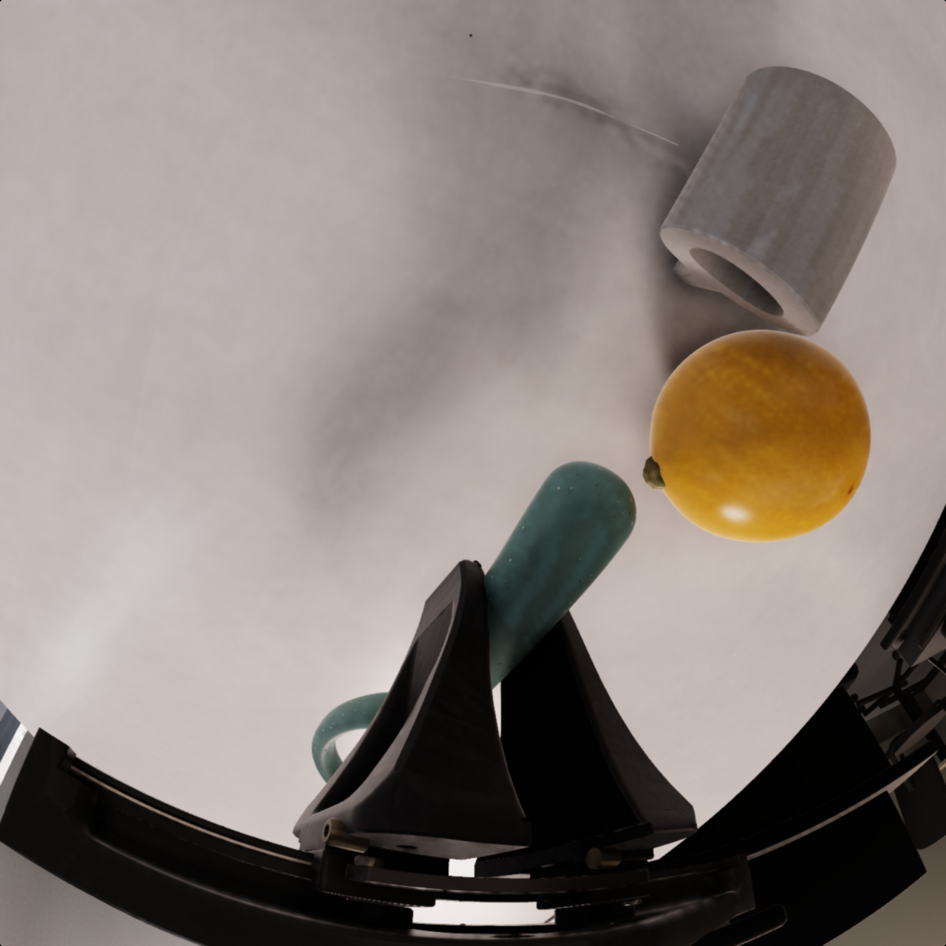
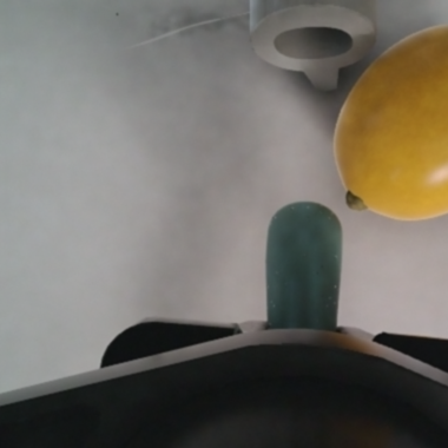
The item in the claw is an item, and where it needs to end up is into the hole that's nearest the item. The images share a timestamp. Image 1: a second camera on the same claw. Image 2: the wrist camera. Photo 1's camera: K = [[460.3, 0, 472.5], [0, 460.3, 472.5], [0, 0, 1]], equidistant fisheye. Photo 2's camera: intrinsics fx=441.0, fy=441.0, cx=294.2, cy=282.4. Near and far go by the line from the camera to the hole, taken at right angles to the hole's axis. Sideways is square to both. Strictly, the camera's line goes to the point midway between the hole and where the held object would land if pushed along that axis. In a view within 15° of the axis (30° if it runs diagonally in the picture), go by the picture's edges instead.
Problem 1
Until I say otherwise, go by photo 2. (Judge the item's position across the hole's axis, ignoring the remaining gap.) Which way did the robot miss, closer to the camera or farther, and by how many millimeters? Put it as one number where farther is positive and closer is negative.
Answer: -2.4 mm
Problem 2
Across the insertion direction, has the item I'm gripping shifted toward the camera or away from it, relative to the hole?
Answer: It has shifted toward the camera.
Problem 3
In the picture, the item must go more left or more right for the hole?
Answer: More right
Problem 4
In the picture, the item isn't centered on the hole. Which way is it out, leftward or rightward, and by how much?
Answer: Leftward, 2.0 mm
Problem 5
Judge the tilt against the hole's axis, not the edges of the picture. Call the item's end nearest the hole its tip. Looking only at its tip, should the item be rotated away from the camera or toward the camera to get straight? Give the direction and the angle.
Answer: Toward the camera, 4°
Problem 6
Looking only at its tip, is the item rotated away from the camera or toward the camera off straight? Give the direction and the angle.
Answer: Away from the camera, 4°
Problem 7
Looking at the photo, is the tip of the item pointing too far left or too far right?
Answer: It's pointing too far right.
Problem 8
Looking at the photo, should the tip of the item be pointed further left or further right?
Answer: It should be pointed further left.
